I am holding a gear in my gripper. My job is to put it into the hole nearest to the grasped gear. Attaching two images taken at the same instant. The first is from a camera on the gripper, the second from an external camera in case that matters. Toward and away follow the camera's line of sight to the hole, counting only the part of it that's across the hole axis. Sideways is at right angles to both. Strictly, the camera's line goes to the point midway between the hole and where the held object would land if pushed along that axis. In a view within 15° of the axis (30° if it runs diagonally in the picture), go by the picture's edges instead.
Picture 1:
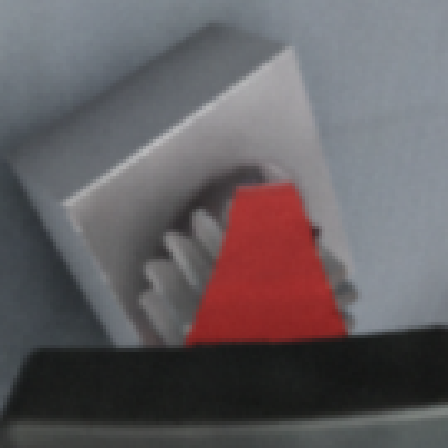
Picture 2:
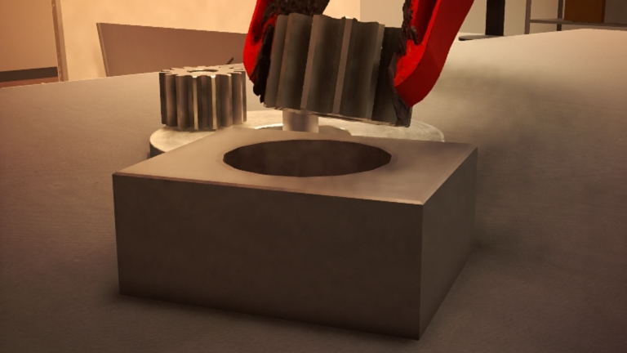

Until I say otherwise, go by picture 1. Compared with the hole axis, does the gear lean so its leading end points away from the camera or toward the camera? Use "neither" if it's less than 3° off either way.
away

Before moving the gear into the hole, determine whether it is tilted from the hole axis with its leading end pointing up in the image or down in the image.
up

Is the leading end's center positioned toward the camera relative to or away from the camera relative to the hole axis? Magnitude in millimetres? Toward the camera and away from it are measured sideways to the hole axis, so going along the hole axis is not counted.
toward, 8.6 mm

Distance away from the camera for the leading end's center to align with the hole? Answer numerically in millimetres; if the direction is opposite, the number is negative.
8.6
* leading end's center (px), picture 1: (226, 276)
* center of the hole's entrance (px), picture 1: (236, 250)
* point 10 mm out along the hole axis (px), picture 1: (261, 266)
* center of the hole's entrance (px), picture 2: (307, 156)
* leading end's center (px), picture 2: (336, 117)
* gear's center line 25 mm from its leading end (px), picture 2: (348, 29)
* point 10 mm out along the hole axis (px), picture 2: (307, 121)
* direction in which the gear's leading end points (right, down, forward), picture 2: [-0.14, 0.99, 0.04]
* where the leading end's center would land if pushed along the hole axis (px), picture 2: (336, 150)
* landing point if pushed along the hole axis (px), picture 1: (201, 259)

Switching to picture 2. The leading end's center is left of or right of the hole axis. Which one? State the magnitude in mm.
right, 8.2 mm

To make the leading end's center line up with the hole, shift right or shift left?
left

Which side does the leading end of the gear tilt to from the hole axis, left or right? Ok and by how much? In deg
left, 8°
